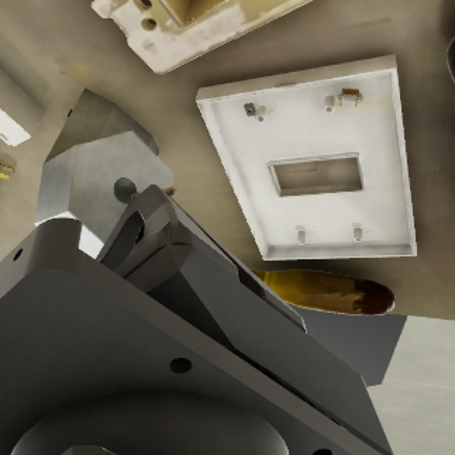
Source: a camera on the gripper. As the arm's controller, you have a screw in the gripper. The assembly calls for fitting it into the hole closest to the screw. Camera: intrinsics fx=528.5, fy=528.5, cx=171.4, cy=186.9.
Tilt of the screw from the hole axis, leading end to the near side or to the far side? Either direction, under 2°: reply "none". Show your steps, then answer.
Leading end at (136, 201)
20 mm back along its center line: (167, 192)
If it were straight, that would be at (167, 191)
The difference has a component of 0.2 px to the far side
At about 2.29 px/mm, that's 0.2 / 2.29 = 0.1 mm
Its rear end leans asin(0.1 / 20) = 0° that way
So: none
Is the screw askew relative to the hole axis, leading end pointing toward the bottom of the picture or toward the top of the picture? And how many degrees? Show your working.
Leading end at (136, 201)
20 mm back along its center line: (167, 192)
If it were straight, that would be at (167, 191)
The difference has a component of 0.9 px toward the bottom of the picture
At about 2.86 px/mm, that's 0.9 / 2.86 = 0.3 mm
Its rear end leans asin(0.3 / 20) = 1° that way, so its leading end points toward the top of the picture
So: up, 1°
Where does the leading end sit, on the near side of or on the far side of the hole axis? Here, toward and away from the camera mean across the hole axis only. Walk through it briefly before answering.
Leading end at (136, 201), hole at (125, 190)
Gap along the axis ≈ 9.4 mm
Pushed straight in, it lands at (124, 205)
Its miss has a component of 6.1 px to the near side
Scale that way ≈ 2.14 px/mm
Offset = 6.1 / 2.14 = 2.9 mm
So: near side
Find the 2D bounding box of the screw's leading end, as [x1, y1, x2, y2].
[129, 193, 143, 209]
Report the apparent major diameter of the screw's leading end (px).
17 px
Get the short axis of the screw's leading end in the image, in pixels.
14 px
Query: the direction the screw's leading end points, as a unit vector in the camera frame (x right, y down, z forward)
[-0.59, 0.18, 0.79]
